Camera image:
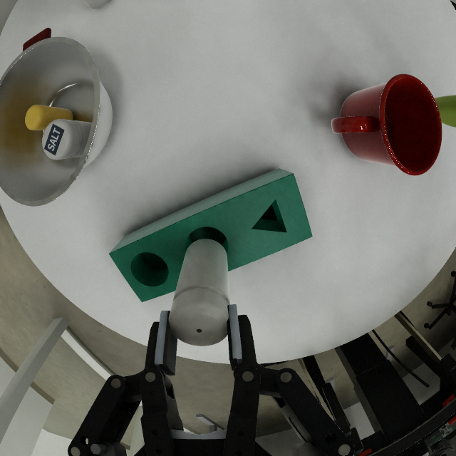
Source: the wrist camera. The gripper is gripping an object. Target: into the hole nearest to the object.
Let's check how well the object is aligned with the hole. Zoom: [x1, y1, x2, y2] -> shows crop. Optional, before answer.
[130, 210, 300, 380]
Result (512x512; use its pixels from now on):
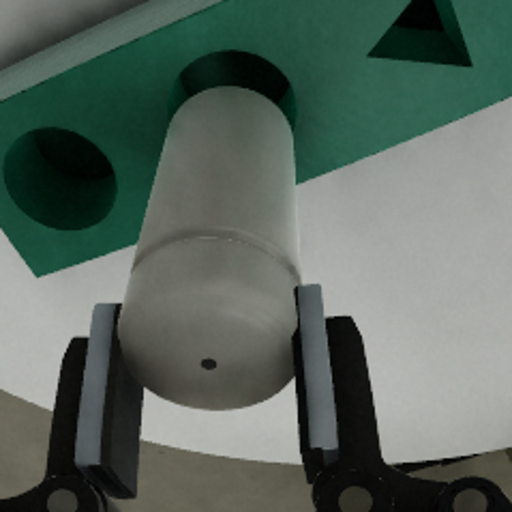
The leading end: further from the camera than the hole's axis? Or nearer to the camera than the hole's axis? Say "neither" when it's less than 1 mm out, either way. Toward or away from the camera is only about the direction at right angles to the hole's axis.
further
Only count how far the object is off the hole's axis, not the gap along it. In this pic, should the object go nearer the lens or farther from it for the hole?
Nearer
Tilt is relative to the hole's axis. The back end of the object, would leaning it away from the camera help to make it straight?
No
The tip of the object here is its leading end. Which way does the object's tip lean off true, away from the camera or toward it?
Toward
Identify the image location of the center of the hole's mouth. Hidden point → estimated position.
[231, 111]
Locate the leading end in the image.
[230, 139]
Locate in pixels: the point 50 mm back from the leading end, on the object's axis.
[220, 246]
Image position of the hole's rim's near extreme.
[237, 50]
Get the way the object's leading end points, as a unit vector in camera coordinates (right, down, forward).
[-0.03, -0.38, 0.92]
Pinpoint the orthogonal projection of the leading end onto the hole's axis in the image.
[231, 120]
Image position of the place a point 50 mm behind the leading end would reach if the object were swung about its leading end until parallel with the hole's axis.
[223, 240]
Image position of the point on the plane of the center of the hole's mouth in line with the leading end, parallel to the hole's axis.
[231, 130]
